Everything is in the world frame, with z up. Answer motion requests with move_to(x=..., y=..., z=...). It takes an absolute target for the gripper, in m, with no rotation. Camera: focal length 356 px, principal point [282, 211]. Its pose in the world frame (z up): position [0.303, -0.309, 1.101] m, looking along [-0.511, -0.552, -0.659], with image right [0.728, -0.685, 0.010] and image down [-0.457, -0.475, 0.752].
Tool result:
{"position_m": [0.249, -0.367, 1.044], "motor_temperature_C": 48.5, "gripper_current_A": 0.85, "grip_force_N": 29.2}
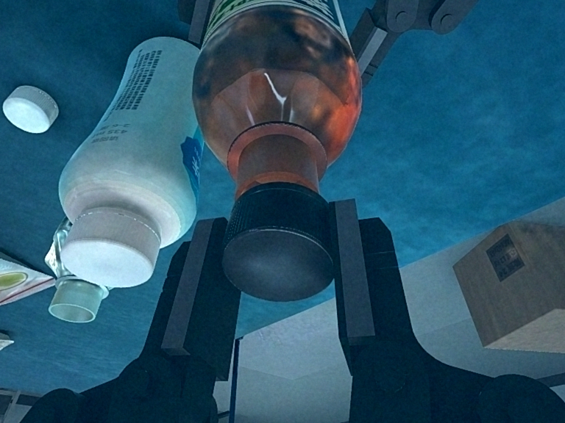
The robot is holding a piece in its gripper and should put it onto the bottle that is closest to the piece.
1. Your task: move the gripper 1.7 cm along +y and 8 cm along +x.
move_to(x=0.329, y=-0.350, z=1.044)
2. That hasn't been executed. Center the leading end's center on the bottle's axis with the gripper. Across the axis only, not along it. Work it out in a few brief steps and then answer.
Now at [0.249, -0.367, 1.044]
Move by [0.000, 0.003, 0.000]
x: 0.249 + 0.000 = 0.249
y: -0.367 + 0.003 = -0.364
z: 1.044 + 0.000 = 1.044
=> move_to(x=0.249, y=-0.364, z=1.044)
